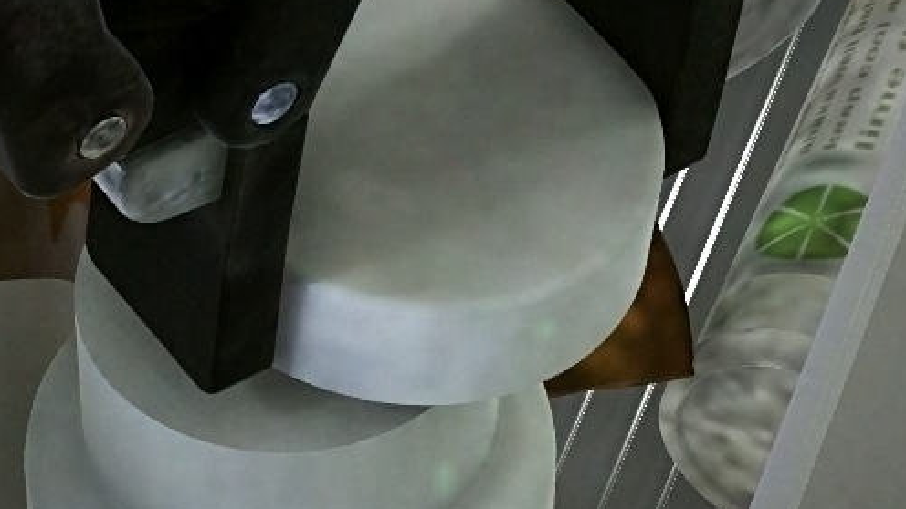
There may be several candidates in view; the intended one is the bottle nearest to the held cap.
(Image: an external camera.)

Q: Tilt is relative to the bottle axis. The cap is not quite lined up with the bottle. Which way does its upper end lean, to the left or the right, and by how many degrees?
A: To the right, 6°
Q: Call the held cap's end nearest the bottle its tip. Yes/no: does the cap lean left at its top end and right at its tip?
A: no
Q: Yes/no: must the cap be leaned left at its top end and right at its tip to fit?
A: yes
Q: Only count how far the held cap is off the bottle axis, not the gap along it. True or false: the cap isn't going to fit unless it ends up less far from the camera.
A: True
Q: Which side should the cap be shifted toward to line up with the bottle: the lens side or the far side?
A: the lens side
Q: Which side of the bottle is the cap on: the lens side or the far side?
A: the far side
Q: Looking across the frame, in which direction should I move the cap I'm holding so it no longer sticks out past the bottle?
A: To the left.
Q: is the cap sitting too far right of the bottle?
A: yes
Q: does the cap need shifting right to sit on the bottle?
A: no
